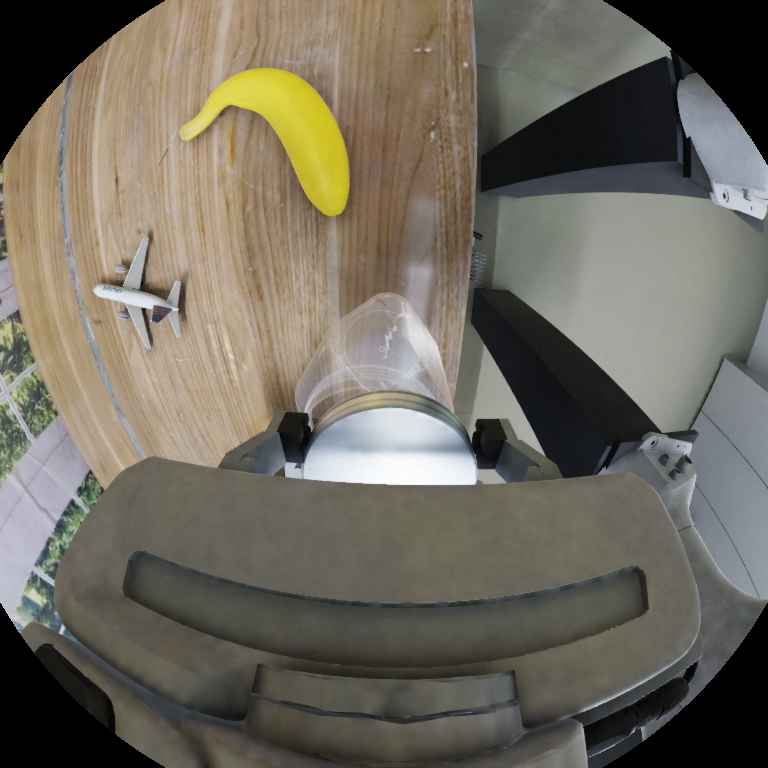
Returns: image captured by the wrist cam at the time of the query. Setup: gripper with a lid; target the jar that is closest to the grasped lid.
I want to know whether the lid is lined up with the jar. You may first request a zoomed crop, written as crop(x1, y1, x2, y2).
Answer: crop(230, 290, 520, 580)
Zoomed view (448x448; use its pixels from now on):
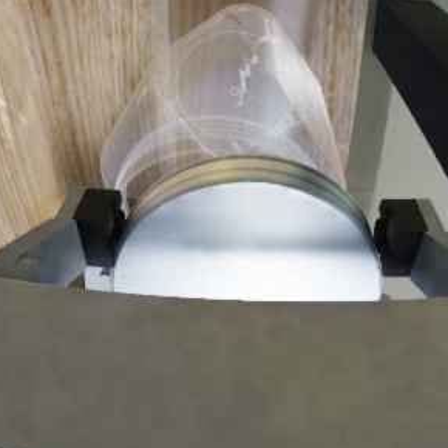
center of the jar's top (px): [215, 243]
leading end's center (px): [246, 272]
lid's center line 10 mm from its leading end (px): [246, 292]
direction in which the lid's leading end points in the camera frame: [0.02, -0.36, 0.93]
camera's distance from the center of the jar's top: 16.3 cm
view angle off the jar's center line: 43°
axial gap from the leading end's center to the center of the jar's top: 13.2 mm
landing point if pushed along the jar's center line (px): [247, 245]
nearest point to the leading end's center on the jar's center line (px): [211, 270]

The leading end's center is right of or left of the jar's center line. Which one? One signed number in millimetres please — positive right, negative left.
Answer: 11.1

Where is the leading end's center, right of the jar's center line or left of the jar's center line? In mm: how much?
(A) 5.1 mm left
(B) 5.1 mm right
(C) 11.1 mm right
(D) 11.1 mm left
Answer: C

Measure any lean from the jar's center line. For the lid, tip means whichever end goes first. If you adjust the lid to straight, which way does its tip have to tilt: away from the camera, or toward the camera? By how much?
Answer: Toward the camera, 10 degrees
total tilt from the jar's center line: 10°
